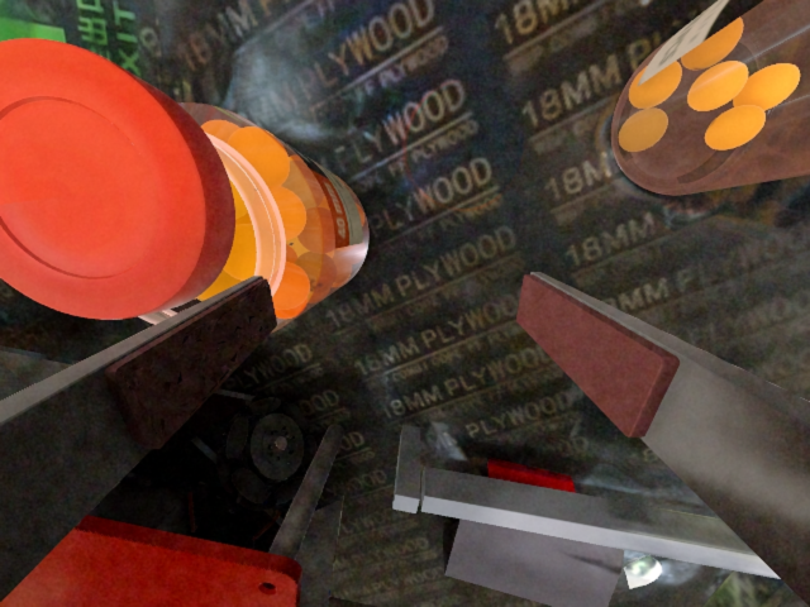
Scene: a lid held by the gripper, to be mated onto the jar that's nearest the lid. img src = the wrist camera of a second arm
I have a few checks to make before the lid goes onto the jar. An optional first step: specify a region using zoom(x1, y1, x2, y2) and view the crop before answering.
zoom(0, 0, 460, 460)
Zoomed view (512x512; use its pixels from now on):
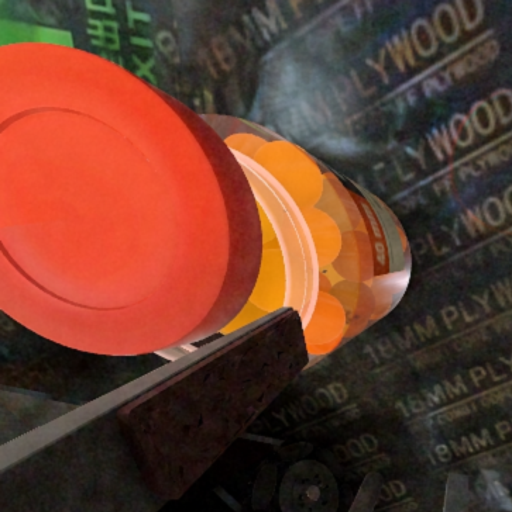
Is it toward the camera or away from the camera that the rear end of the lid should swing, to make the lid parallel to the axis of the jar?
Away
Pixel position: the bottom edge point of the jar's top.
[205, 369]
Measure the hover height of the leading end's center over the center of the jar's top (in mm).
7.2 mm
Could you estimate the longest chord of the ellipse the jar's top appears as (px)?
260 px
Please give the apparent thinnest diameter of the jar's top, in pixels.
196 px
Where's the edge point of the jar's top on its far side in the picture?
[75, 259]
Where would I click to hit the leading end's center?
[133, 224]
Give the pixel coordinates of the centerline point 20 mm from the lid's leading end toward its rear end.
[82, 216]
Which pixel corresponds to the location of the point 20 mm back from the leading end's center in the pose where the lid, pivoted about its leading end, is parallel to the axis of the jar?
[79, 219]
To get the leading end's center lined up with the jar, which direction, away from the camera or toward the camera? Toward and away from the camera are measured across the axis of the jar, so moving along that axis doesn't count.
Toward
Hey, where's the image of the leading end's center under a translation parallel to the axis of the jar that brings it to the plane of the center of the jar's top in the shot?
[148, 226]
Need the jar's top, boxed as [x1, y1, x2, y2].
[69, 132, 292, 369]
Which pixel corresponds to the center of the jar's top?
[181, 263]
